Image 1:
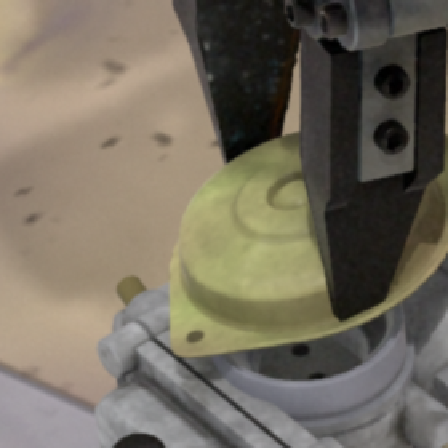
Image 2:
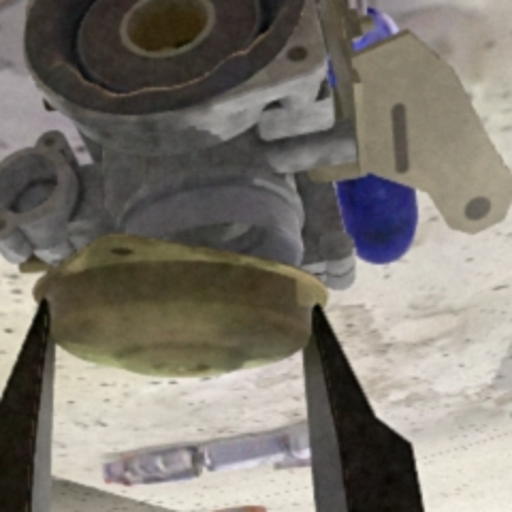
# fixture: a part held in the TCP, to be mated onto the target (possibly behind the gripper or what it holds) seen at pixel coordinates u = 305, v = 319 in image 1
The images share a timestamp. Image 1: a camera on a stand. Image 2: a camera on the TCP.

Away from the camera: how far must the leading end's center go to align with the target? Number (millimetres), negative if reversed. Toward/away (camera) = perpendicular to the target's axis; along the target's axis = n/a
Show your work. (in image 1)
Image 1: leading end at (313, 242), target at (305, 319)
Image 2: leading end at (180, 300), target at (215, 267)
Let g be the gap along the axis, d the offset away from image 1's camera, and s the offset to the right in image 1
s ≈ 2.7 mm
In image 1 it looks 13.3 mm out along the axis: 0.76 g + 0.65 d = 13.3
In image 2 it looks 5.1 mm out along the axis: 0.88 g - 0.23 d - 0.42 s = 5.1
Solving: g = 9.5 mm, d = 9.3 mm
So: -9.3
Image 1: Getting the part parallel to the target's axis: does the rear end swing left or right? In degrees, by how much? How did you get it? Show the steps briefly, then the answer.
Leading end at (313, 242)
10 mm back along its center line: (297, 199)
If it were straight, that would be at (309, 197)
The difference has a component of 11.3 px left
At about 5.8 px/mm, that's 11.3 / 5.8 = 1.9 mm
Its rear end leans asin(1.9 / 10) = 11° that way, so its leading end points right
So: 11° right
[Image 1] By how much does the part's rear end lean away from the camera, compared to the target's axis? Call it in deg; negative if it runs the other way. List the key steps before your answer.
If it were straight, the part would be seen about 51° from end-on
It's seen about 53° from end-on
Its rear end leans 53 - 51 = 2° away from the camera, so its leading end points toward the camera
So: +2
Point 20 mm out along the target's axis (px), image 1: (296, 231)
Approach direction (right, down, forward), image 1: [0.09, 0.76, 0.64]
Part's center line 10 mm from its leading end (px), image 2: (180, 355)
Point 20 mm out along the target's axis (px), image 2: (228, 364)
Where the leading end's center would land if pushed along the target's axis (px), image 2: (176, 254)
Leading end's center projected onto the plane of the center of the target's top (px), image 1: (317, 284)
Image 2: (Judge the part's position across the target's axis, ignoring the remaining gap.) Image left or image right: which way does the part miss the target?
Image left
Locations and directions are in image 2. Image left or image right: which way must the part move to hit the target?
Image right
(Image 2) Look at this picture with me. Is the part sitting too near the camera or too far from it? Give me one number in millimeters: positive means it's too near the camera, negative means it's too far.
+6.6 mm
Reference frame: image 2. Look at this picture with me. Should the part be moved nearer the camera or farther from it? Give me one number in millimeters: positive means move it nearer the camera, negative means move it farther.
-6.6 mm
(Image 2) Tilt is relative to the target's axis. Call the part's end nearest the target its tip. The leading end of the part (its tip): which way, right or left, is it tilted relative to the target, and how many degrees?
Right, 6°
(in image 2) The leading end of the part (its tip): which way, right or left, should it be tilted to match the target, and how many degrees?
Left, 6°
